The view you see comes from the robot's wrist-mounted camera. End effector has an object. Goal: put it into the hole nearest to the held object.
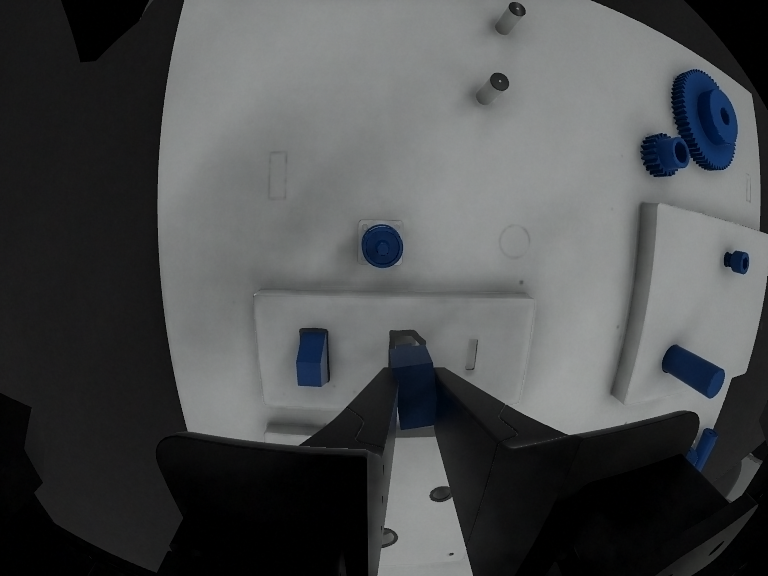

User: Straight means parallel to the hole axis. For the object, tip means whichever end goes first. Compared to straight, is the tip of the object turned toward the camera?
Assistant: No
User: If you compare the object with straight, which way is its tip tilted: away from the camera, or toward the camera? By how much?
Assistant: Away from the camera, 3 degrees
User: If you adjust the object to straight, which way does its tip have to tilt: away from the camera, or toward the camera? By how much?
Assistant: Toward the camera, 3 degrees
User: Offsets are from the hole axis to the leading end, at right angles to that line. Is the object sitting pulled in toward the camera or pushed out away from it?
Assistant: Pulled in toward the camera, 3 mm.
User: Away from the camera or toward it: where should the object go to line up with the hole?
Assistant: Away from it
